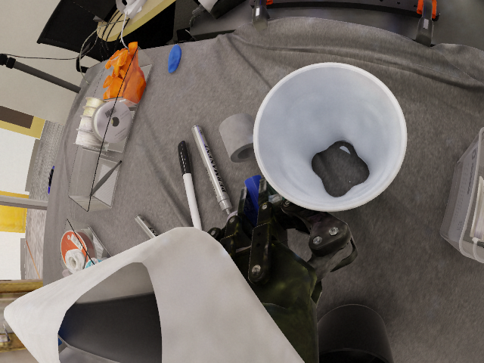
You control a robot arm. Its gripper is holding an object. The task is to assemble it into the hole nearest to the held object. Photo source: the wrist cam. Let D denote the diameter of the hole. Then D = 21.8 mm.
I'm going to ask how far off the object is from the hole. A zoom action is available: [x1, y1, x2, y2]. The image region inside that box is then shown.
[190, 120, 290, 220]
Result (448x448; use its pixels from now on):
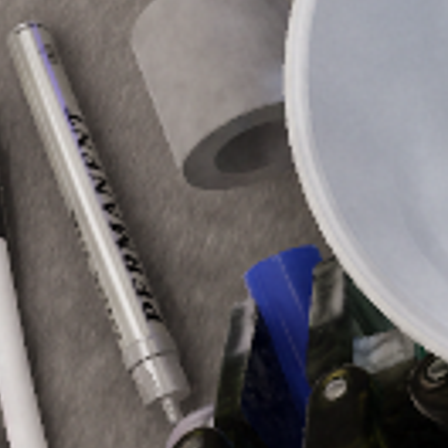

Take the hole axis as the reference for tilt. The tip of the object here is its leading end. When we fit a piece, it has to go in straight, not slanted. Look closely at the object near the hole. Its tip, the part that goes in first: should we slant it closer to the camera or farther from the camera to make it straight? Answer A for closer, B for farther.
B

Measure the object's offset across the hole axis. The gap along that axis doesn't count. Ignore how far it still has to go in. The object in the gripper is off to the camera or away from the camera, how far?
To the camera, 4.5 mm.

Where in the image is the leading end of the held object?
(279, 261)

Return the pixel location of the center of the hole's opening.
(261, 147)

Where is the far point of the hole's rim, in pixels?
(268, 165)

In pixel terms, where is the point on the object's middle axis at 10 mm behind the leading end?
(297, 305)

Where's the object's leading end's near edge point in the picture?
(275, 253)

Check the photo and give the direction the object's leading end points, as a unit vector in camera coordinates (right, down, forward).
[-0.36, -0.91, 0.22]

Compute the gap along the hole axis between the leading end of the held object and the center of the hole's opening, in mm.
27.6 mm

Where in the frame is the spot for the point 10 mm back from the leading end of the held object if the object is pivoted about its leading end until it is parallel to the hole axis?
(297, 304)

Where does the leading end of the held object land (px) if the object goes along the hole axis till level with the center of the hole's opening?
(234, 148)

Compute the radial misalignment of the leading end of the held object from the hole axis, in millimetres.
7.2 mm
